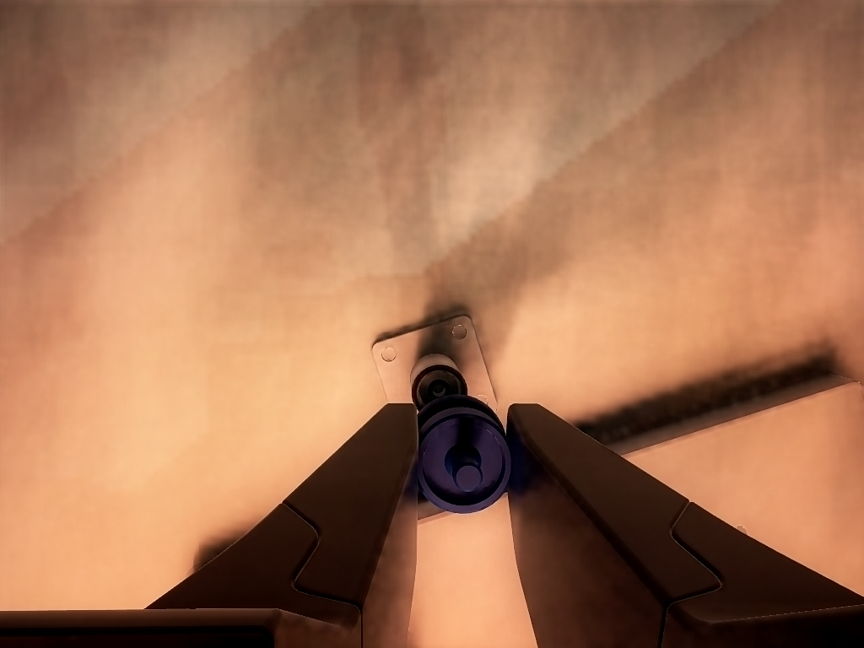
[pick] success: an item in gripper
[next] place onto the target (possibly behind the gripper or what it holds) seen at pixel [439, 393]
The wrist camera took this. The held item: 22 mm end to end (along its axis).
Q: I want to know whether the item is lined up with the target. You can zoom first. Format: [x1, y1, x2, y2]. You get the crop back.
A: [310, 280, 590, 560]
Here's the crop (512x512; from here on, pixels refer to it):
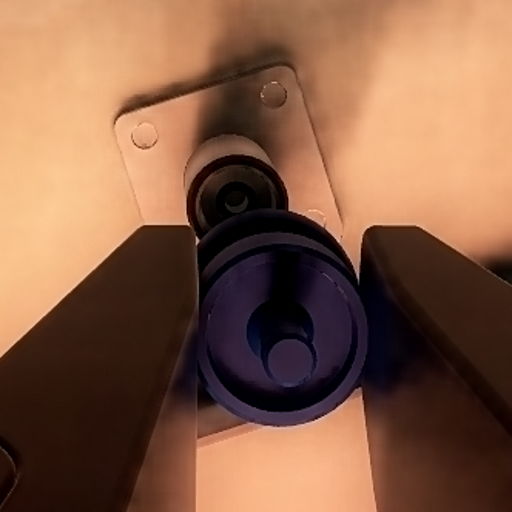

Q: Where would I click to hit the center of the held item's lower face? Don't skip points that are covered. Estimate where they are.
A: (267, 295)

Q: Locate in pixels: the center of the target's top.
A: (237, 206)

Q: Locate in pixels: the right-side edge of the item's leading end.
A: (355, 294)

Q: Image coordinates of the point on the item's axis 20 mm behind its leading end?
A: (287, 354)

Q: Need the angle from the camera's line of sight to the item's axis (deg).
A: 12 degrees

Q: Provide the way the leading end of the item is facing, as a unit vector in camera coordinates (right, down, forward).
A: [-0.04, -0.05, 1.00]

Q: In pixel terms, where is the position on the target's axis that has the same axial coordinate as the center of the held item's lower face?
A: (238, 207)

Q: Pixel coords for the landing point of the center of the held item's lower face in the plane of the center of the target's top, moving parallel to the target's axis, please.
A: (267, 293)

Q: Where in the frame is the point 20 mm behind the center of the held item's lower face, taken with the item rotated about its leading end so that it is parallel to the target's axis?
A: (288, 361)

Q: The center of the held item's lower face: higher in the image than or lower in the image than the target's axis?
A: Lower

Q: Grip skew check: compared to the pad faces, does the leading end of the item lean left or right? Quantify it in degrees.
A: 0 degrees

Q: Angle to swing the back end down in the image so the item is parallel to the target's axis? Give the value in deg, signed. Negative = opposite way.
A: +1

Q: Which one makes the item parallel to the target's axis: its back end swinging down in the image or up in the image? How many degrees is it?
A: Down, 1 degree
